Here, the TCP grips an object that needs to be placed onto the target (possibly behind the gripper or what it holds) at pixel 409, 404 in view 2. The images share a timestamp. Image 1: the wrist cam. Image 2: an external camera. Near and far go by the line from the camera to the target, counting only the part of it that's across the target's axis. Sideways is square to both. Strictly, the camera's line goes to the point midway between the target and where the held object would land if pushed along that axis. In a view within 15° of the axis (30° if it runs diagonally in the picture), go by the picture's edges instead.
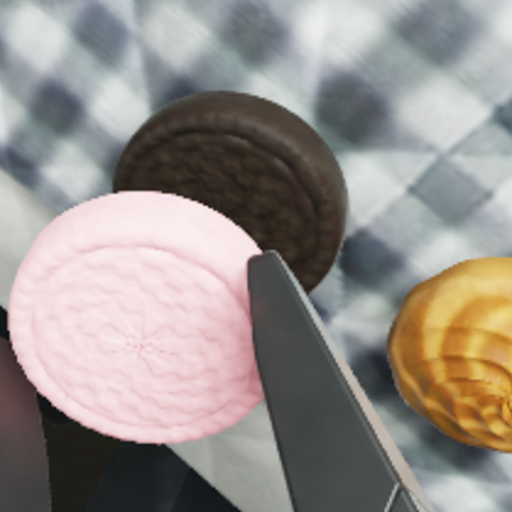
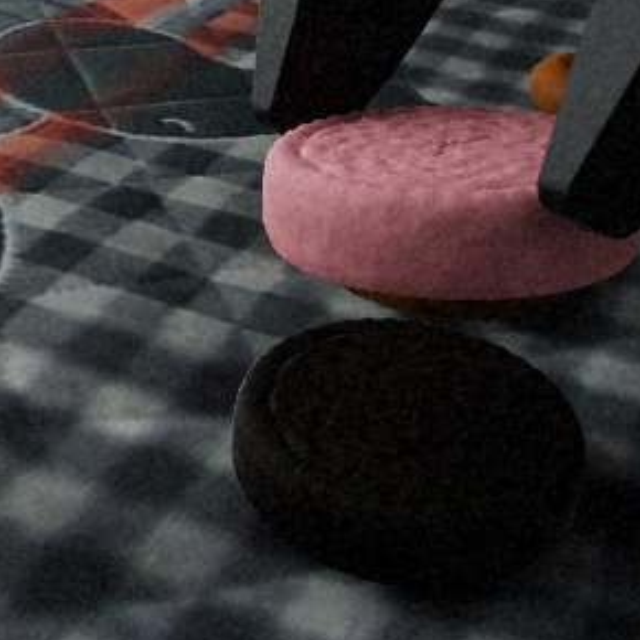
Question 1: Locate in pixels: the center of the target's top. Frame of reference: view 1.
[217, 223]

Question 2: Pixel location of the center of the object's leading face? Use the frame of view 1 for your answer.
[150, 304]

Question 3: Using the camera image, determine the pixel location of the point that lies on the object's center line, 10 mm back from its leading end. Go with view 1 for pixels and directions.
[139, 345]

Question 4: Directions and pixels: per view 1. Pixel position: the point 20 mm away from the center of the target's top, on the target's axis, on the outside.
[180, 289]

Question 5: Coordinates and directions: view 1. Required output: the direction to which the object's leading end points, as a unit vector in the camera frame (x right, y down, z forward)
[0.18, -0.49, 0.85]

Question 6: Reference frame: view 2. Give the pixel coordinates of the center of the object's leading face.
[447, 234]

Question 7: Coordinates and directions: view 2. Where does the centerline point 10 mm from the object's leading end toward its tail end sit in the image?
[451, 145]

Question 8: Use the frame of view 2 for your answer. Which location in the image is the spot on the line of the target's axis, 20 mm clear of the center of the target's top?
[433, 262]

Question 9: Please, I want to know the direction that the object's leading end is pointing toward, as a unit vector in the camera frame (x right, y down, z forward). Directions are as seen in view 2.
[0.05, 0.94, 0.34]

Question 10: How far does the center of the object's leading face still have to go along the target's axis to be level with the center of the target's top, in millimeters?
25.3 mm

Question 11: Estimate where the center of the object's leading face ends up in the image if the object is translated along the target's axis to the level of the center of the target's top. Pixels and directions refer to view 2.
[415, 420]

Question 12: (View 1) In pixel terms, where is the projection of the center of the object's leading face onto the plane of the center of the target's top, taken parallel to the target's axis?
[201, 219]

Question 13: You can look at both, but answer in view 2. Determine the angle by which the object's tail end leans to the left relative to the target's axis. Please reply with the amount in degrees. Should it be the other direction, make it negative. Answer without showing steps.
6.8

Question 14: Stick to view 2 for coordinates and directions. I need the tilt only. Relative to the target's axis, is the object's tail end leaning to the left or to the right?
Left

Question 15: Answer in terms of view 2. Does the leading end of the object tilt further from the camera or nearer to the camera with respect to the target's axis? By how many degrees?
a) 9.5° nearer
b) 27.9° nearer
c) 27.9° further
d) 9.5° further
a

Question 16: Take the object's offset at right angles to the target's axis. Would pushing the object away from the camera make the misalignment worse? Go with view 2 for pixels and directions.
No

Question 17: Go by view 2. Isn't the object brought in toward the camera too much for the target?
Yes
